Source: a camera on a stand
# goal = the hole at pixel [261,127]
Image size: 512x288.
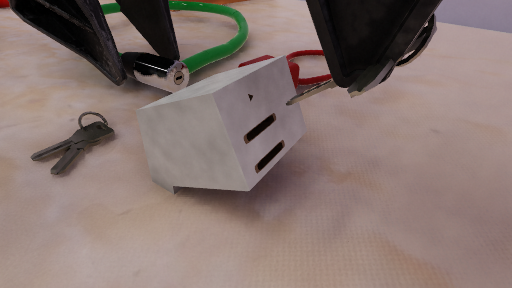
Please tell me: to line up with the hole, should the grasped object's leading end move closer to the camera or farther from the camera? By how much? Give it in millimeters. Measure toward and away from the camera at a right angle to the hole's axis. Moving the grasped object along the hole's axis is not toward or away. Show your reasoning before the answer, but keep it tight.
Leading end at [287, 103], hole at [261, 127]
Gap along the axis ≈ 10.1 mm
Pushed straight in, it lands at [264, 106]
Its miss has a component of 6.2 px farther from the camera
Scale that way ≈ 1.63 px/mm
Offset = 6.2 / 1.63 = 3.8 mm
Answer: Closer, 3.8 mm
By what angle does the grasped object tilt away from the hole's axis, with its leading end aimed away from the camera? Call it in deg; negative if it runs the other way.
+4
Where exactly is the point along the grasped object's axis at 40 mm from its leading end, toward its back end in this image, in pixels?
[409, 48]
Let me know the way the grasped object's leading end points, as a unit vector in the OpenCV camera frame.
[-0.70, 0.25, 0.67]
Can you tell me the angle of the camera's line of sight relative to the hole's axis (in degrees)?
53 deg
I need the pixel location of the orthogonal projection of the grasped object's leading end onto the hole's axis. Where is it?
[284, 124]
